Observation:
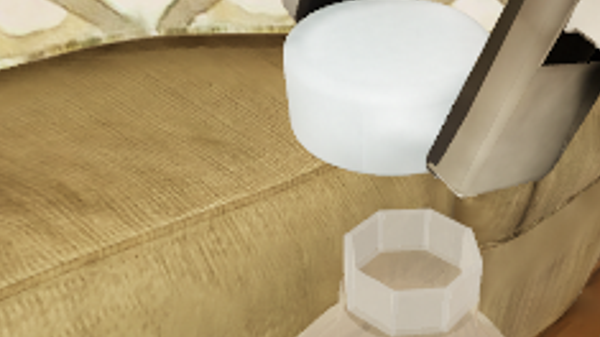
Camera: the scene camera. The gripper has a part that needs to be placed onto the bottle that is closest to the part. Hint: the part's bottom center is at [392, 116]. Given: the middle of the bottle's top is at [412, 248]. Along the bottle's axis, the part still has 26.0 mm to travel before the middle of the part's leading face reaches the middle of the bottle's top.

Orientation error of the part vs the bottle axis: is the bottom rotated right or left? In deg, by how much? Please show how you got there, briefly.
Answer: Bottom at [392, 116]
10 mm back along its center line: [391, 56]
If it were straight, that would be at [395, 55]
The difference has a component of 3.5 px left
At about 7.05 px/mm, that's 3.5 / 7.05 = 0.5 mm
Its back end leans asin(0.5 / 10) = 3° that way, so its bottom points right
So: right, 3 degrees
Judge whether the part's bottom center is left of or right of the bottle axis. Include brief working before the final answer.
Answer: Bottom at [392, 116], bottle at [412, 248]
Gap along the axis ≈ 26.0 mm
Pushed straight on, it lands at [386, 248]
Its miss has a component of 26.3 px left
Scale that way ≈ 5.81 px/mm
Offset = 26.3 / 5.81 = 4.5 mm
So: left
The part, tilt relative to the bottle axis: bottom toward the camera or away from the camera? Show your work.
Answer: If it were straight, the part would be seen about 60° from end-on
It's seen about 57° from end-on
Its back end leans 60 - 57 = 3° toward the camera, so its bottom points away from the camera
So: away
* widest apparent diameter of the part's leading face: 200 px
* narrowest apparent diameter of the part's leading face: 110 px
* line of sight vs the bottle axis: 50 degrees
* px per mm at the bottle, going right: 5.8
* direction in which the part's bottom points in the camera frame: [-0.04, 0.77, 0.64]
